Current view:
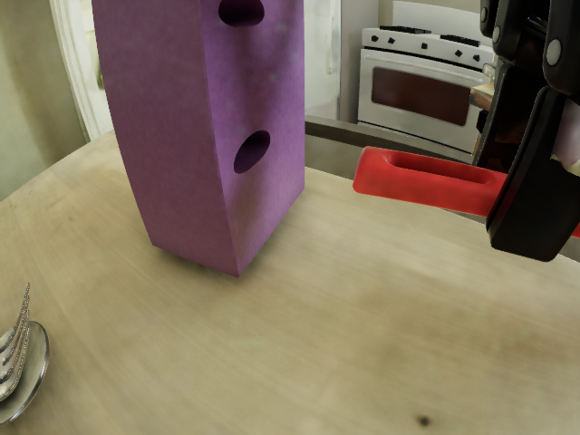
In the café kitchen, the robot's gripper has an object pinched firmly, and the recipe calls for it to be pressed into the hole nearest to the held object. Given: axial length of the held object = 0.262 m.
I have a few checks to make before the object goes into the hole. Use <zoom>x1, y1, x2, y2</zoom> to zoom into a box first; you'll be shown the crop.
<zoom>160, 0, 500, 340</zoom>
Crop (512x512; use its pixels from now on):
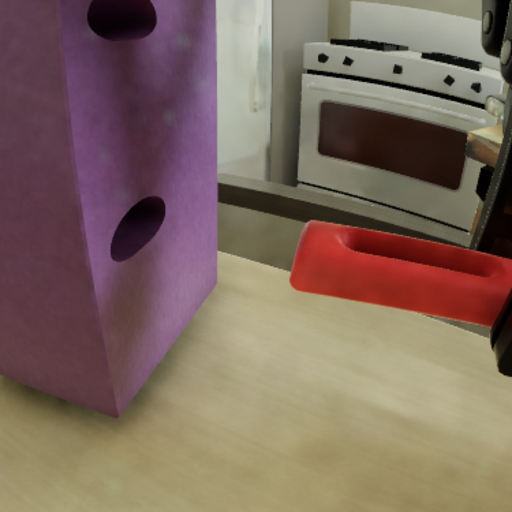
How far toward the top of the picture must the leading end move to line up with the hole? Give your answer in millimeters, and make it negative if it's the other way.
-0.1
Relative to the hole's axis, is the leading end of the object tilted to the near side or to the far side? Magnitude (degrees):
Near side, 3°
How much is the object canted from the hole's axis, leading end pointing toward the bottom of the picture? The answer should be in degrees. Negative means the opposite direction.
2
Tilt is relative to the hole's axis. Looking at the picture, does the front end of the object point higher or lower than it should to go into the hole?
lower
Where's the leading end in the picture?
(295,250)
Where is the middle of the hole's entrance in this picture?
(140,225)
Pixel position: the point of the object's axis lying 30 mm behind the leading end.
(455,279)
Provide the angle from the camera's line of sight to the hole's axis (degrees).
61°
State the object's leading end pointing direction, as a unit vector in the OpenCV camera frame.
[-0.94, -0.18, 0.28]
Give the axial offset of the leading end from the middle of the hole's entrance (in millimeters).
32.3 mm
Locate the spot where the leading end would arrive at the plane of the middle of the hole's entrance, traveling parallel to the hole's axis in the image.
(138,224)
